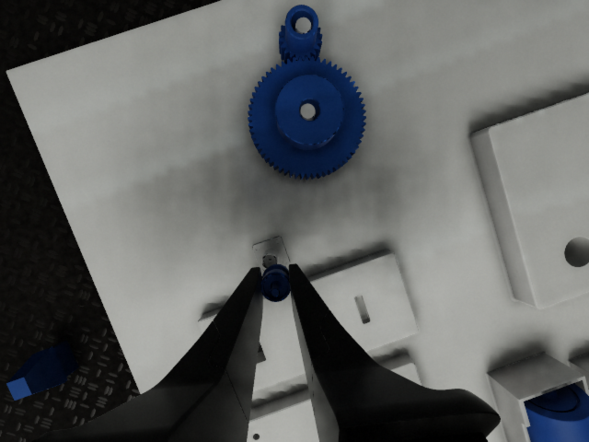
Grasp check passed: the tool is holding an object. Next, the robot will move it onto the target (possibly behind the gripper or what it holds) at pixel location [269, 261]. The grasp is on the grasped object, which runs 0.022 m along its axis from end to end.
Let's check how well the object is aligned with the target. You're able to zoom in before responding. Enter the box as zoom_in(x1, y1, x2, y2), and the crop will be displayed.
zoom_in(220, 230, 320, 330)
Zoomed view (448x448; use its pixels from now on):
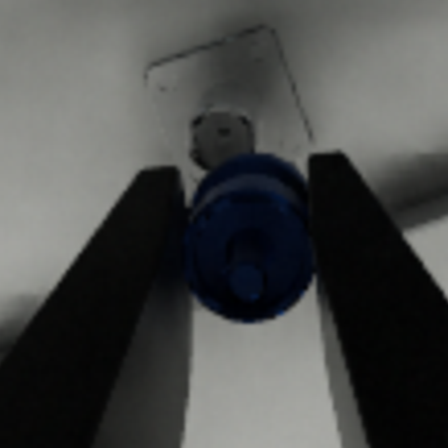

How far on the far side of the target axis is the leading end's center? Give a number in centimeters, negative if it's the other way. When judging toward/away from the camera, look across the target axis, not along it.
0.76

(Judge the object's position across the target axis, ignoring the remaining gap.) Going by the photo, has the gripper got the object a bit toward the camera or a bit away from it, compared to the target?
A bit away from the camera, 7.6 mm.

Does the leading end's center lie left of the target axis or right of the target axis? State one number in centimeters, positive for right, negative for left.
0.54

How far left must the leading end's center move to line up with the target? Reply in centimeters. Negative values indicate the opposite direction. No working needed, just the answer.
0.54
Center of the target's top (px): [221, 139]
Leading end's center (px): [254, 215]
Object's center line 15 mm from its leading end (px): [249, 257]
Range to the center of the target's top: 12.1 cm
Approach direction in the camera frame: [-0.04, -0.06, 1.00]

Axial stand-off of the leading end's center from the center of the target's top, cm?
Can't tell exactly from nearly end-on: about 0.00 to 1.20 cm. A look from the side would settle it.
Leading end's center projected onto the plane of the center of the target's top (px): [254, 213]
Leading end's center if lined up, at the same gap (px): [220, 141]
